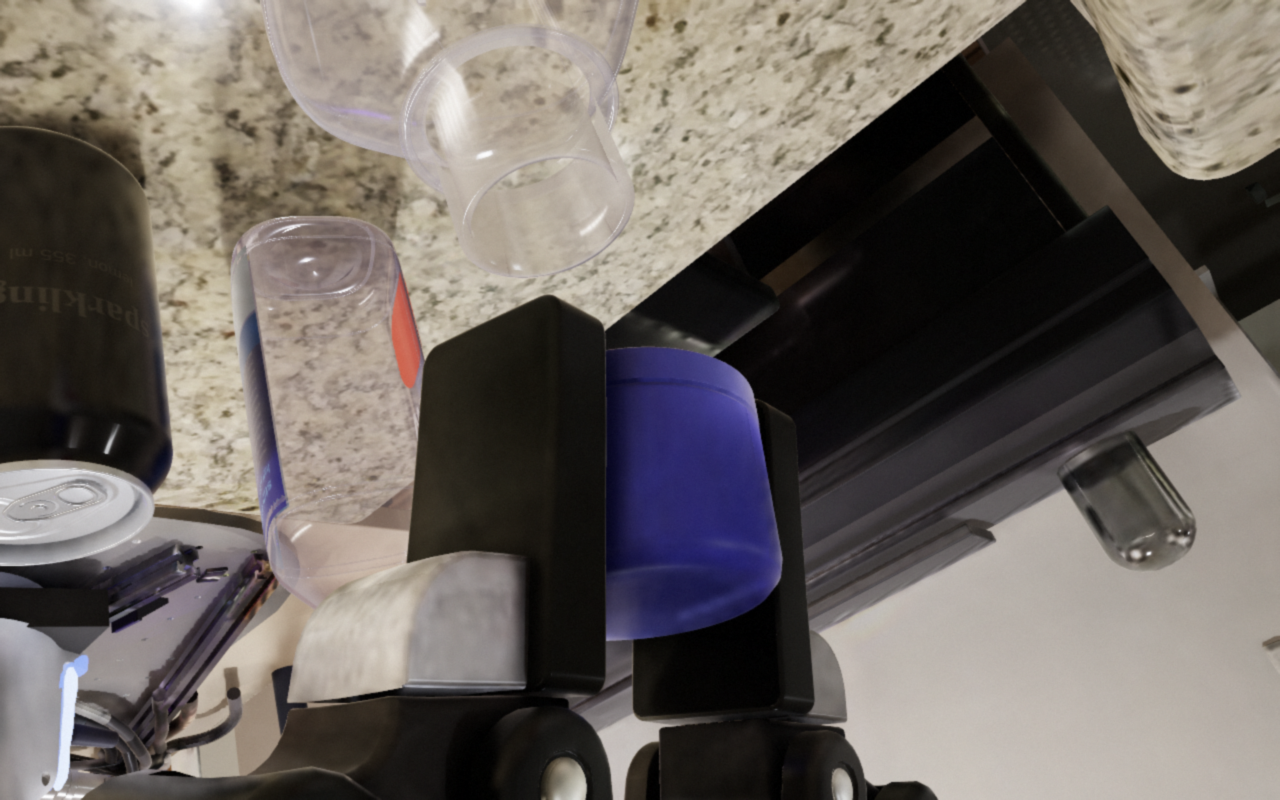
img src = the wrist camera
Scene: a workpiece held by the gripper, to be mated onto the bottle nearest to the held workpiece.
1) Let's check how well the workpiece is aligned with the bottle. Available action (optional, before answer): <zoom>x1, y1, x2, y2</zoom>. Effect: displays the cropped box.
<zoom>210, 0, 960, 750</zoom>
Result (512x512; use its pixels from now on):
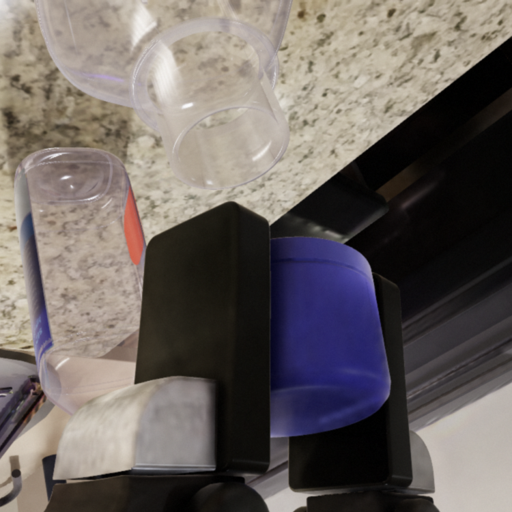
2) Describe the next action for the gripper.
Swing the workpiece's tail end 12.1° right and 2.4° to the far side, pivoting on its leading end. Move the workpiece 1 mm to the far side. Then guide it straight on.
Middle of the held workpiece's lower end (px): (284, 284)
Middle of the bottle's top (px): (230, 149)
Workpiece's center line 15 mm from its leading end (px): (293, 364)
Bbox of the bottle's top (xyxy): [168, 101, 289, 190]
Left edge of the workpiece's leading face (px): (199, 298)
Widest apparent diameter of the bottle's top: 125 px
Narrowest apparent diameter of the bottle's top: 83 px
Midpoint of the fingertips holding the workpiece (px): (282, 264)
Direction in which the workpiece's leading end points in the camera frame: [-0.11, -0.86, 0.49]
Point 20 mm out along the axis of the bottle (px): (259, 227)
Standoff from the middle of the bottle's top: 34 mm
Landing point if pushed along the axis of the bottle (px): (231, 143)
